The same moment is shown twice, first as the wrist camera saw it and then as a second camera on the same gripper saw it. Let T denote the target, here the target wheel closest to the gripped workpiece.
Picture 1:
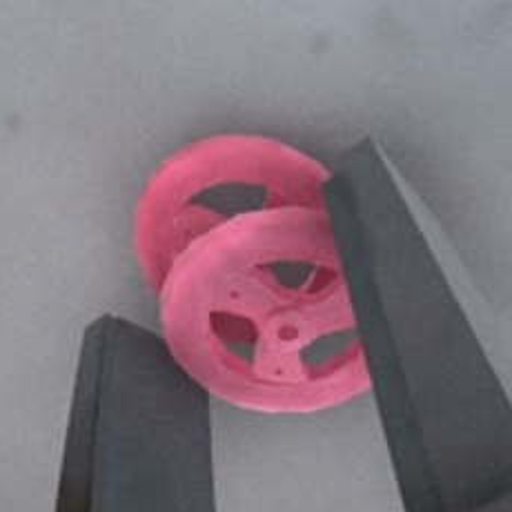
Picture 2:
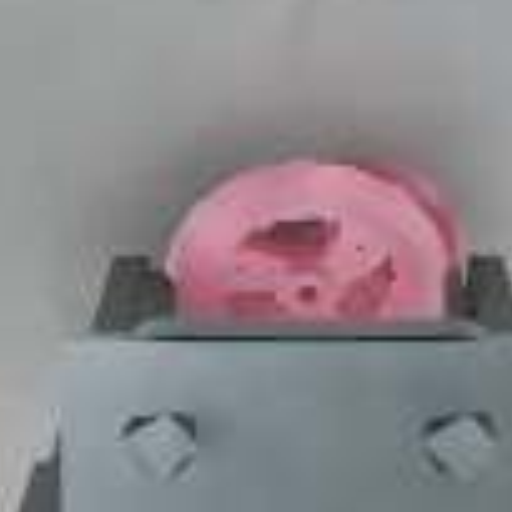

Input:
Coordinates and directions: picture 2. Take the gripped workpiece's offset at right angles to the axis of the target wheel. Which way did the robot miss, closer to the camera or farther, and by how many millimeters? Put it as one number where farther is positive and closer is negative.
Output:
-7 mm

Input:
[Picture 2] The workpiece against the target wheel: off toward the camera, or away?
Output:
toward the camera

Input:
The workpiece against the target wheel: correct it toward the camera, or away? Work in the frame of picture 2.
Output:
away

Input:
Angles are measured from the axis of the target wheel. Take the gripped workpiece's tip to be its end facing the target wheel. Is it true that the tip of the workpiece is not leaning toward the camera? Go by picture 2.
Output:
Yes

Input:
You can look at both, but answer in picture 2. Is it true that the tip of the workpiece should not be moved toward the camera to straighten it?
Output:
No

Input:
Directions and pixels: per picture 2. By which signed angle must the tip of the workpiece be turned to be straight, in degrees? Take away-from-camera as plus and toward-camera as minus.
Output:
-11°

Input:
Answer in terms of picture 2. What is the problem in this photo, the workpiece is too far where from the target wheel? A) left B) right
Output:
A

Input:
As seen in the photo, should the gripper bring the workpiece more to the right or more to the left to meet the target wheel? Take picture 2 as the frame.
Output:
It should bring it more to the right.

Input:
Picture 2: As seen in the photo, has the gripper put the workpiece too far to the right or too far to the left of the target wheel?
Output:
It has put it too far to the left.

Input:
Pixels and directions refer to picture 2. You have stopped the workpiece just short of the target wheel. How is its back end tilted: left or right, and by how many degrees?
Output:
Left, 3°

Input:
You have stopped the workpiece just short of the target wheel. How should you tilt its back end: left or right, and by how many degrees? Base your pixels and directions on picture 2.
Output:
Right, 3°

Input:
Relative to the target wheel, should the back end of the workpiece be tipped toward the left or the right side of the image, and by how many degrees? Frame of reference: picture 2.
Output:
Toward the right side, 3 degrees
